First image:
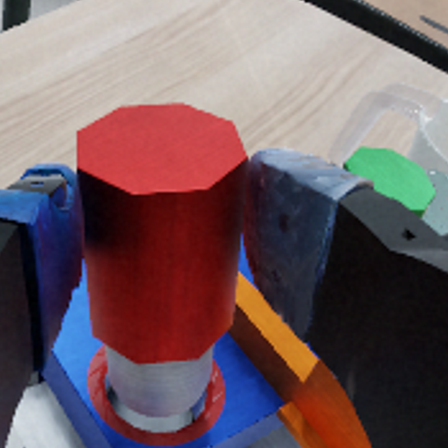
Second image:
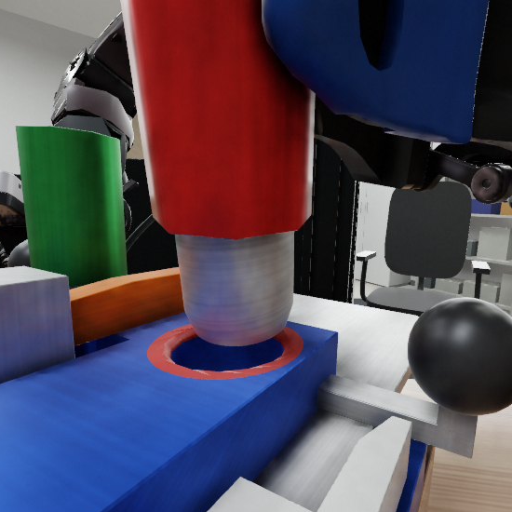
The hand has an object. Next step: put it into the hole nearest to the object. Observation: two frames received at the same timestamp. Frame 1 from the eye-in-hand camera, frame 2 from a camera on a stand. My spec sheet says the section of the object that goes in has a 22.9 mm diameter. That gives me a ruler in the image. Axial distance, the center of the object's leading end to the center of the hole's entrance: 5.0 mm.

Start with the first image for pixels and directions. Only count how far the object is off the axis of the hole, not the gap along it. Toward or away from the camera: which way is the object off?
Toward the camera
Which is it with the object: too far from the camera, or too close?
Too close to the camera, 2.6 mm.
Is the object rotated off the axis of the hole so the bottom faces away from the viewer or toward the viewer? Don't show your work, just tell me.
Toward
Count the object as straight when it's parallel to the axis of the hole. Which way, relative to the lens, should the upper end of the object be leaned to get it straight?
Toward the lens
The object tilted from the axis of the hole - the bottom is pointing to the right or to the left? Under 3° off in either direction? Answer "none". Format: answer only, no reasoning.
Right
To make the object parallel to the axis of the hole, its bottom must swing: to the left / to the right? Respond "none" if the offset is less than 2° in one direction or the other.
Left
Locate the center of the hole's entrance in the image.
[157, 384]
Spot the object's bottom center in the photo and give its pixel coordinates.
[159, 382]
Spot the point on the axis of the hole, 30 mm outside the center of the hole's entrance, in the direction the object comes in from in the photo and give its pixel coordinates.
[184, 307]
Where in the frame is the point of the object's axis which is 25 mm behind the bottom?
[159, 305]
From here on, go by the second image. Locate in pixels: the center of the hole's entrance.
[229, 342]
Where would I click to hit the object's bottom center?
[241, 320]
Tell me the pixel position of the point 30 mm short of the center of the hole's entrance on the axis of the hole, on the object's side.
[229, 206]
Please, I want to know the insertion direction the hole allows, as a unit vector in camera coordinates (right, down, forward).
[-0.05, 0.98, 0.17]
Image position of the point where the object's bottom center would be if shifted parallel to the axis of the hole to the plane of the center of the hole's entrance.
[241, 341]
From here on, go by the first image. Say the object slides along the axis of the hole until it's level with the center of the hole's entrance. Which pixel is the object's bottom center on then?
[155, 393]
